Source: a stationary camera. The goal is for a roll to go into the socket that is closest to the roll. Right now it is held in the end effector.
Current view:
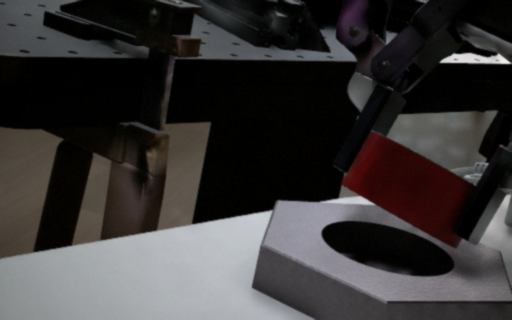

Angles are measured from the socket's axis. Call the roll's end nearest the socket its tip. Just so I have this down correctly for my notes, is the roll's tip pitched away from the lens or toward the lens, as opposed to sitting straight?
Toward

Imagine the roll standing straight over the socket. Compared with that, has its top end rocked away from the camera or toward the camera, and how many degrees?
Away from the camera, 17 degrees.

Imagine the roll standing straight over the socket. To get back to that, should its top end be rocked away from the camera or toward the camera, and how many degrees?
Toward the camera, 17 degrees.

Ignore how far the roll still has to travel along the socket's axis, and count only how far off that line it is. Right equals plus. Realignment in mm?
-1 mm

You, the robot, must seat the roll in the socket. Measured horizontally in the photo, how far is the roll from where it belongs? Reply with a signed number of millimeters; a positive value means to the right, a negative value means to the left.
+1 mm

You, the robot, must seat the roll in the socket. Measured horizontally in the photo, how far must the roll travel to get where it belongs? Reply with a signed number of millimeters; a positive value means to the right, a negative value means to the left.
-1 mm

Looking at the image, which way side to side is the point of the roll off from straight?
Left

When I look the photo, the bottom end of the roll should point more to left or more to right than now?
right

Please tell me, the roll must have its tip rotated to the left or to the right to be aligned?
To the right.
